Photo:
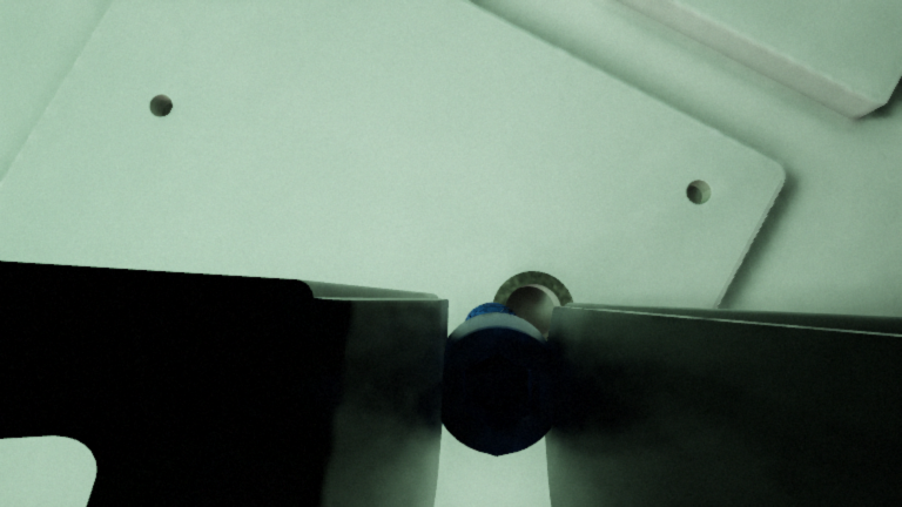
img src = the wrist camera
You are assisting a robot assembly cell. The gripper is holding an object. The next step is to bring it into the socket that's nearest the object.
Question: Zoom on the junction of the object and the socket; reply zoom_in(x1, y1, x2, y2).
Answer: zoom_in(390, 240, 600, 450)
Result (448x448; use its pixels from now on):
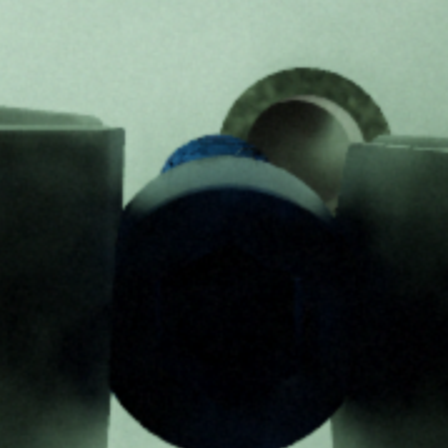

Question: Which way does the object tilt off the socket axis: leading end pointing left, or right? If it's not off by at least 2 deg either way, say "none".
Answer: none

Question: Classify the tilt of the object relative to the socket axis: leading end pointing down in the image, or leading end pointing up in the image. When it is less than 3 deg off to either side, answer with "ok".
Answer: Up

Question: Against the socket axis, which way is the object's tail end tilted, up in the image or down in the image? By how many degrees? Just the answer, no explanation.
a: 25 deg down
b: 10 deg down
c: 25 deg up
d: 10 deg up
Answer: b

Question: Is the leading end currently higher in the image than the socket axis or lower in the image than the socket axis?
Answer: Lower

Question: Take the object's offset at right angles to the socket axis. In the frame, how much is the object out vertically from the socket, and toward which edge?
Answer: 2.6 mm, toward the bottom edge
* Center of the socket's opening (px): [305, 155]
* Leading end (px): [217, 194]
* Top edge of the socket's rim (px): [304, 94]
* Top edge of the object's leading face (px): [217, 132]
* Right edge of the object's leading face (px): [280, 194]
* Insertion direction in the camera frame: [0.05, 0.09, 0.99]
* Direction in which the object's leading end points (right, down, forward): [0.05, -0.08, 1.00]

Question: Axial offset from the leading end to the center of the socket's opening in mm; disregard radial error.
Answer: Unclear when looking along the axis: probably 1 to 12 mm. A side view would settle it.
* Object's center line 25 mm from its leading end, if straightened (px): [223, 209]
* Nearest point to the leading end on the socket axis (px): [316, 155]
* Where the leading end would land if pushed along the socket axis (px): [215, 190]
